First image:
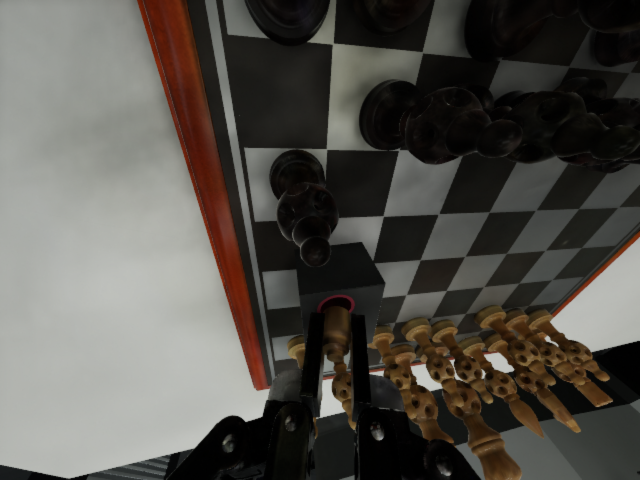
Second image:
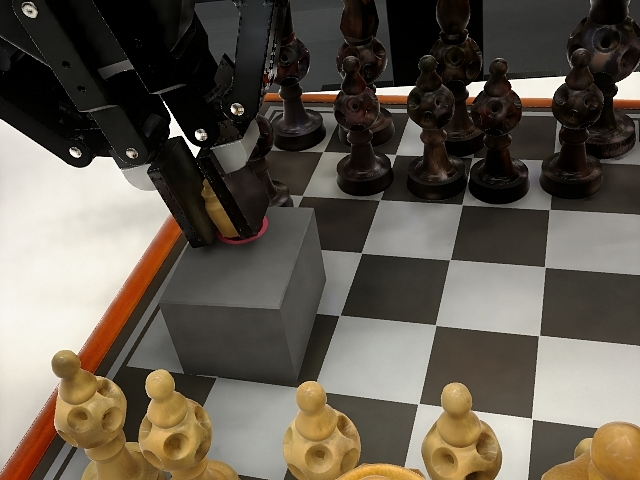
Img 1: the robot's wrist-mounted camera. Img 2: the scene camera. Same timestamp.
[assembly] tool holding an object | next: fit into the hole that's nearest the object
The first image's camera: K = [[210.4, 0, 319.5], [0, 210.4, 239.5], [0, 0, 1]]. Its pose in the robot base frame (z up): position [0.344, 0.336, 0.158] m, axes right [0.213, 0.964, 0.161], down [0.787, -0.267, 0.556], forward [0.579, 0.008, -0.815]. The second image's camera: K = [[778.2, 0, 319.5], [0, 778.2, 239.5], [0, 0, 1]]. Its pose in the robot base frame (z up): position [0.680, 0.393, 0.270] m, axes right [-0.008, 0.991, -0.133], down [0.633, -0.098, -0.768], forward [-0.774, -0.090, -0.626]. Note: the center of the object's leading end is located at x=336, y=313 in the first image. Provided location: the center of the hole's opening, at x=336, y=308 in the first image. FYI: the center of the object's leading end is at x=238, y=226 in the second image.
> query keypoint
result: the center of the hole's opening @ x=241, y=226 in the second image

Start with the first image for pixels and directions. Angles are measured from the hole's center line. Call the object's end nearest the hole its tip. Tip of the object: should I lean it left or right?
Left.
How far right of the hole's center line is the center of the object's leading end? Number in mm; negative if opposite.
-0.6
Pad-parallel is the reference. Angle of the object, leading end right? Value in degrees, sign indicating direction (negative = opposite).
0
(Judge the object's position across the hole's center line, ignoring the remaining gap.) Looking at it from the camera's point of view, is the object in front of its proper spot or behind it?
behind
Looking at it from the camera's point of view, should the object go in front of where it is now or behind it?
front
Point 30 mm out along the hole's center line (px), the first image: x=351, y=365
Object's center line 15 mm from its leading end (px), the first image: x=335, y=340
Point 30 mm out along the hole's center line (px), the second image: x=225, y=163
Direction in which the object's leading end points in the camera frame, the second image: [0.37, 0.74, 0.55]
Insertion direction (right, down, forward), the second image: [0.13, 0.77, 0.63]
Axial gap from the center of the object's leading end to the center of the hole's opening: 2.0 mm
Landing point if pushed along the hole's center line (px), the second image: x=239, y=230
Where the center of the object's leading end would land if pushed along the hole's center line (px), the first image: x=335, y=310
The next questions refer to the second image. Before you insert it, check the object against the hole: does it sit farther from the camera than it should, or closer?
Closer
